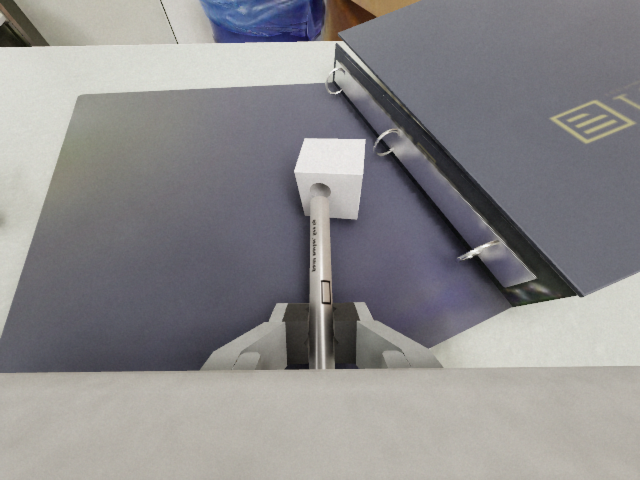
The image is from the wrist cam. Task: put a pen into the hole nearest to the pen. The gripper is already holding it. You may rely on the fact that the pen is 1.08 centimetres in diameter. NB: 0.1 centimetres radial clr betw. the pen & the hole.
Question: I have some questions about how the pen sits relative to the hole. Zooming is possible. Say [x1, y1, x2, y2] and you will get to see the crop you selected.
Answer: [260, 150, 370, 260]
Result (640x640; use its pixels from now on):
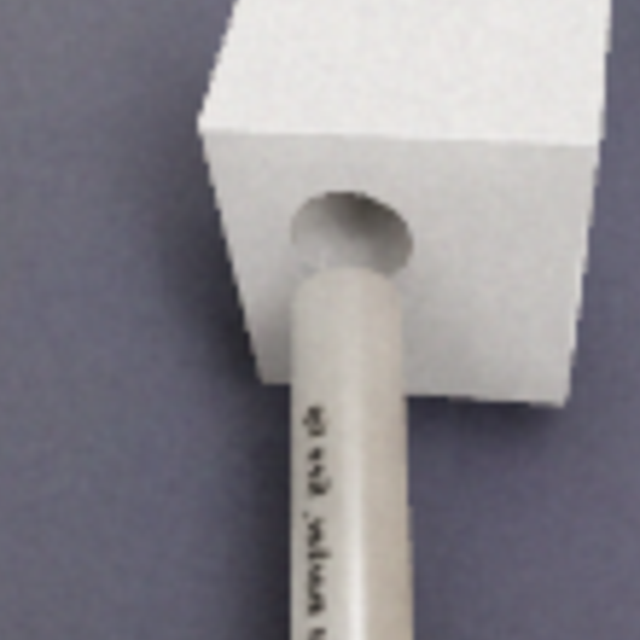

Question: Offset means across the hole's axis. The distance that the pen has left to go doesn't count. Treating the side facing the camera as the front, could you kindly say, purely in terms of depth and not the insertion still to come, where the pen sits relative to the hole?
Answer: Behind it

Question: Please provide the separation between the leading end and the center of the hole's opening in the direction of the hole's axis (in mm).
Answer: 5.5

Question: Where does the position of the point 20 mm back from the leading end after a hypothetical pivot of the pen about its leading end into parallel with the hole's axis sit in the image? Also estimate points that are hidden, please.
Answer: [313, 457]

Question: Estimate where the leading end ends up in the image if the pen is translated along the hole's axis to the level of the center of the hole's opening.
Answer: [355, 254]

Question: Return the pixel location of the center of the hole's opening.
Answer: [351, 239]

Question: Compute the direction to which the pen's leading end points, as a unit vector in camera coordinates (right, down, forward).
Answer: [-0.01, -0.90, 0.44]

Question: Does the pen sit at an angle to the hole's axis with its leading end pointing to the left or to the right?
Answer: Left

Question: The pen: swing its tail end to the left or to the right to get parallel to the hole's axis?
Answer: Left

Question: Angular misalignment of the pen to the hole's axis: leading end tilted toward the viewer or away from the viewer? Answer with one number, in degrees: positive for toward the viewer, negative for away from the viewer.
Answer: 3

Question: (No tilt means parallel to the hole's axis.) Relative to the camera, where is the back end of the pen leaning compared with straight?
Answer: Away from the camera

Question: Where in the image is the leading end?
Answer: [347, 294]
